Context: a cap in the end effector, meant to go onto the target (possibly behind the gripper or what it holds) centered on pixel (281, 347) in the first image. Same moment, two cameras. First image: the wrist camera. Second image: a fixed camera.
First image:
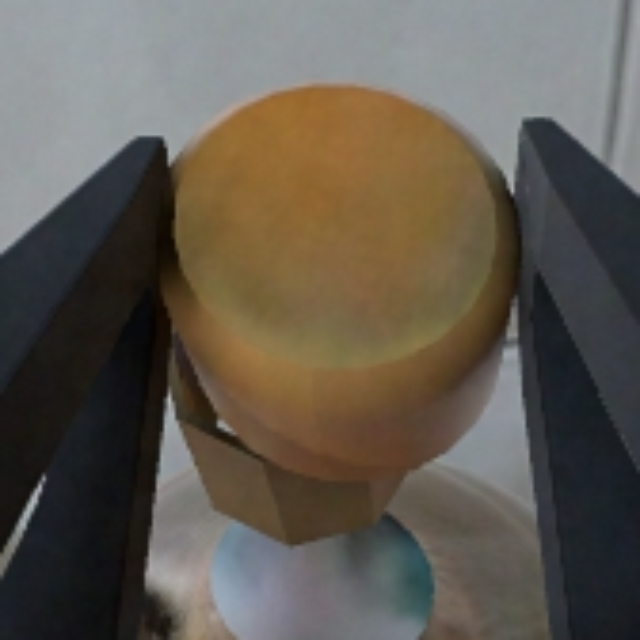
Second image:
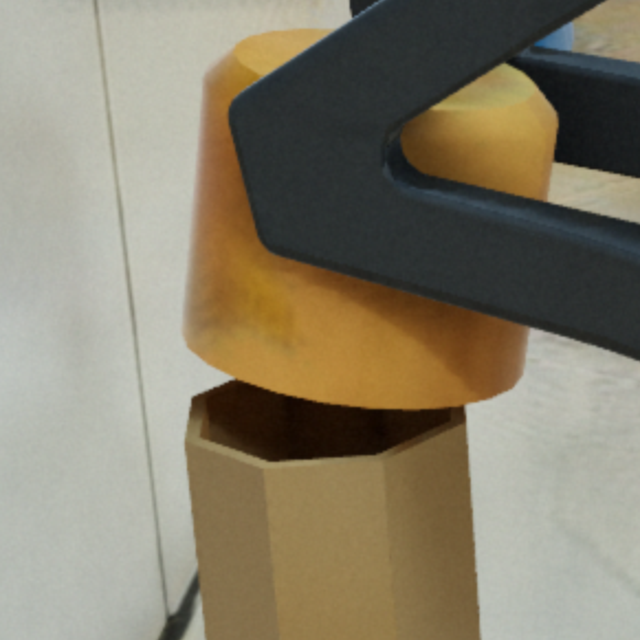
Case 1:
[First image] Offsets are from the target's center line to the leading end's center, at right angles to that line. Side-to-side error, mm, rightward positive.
7 mm

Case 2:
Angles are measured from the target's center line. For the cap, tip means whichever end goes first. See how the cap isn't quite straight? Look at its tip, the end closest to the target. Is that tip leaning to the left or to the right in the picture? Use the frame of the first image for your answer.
Left

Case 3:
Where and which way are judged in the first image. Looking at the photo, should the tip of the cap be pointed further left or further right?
It should be pointed further right.

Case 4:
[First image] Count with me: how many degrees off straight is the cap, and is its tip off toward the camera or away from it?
11 degrees, away from the camera.

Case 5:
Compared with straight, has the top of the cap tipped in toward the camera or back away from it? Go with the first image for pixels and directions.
It has tipped 11 degrees in toward the camera.

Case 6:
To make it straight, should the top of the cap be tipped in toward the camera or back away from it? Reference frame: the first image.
It should be tipped 11 degrees back away from the camera.

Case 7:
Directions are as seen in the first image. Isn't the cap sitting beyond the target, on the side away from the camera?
No

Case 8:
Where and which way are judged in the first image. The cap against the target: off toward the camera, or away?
toward the camera

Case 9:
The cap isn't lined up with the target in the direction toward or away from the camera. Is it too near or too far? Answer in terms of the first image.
Too near
